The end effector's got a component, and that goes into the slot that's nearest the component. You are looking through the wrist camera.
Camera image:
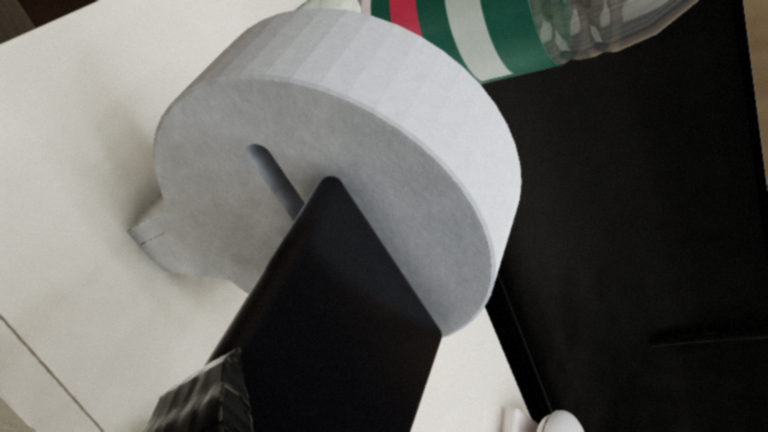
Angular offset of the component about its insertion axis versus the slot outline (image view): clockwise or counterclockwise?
counterclockwise
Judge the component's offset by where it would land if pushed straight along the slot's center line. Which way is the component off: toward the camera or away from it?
Toward the camera, 10 mm.
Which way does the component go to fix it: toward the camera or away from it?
Away from the camera, 10 mm.
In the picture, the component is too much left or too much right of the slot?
Too much right
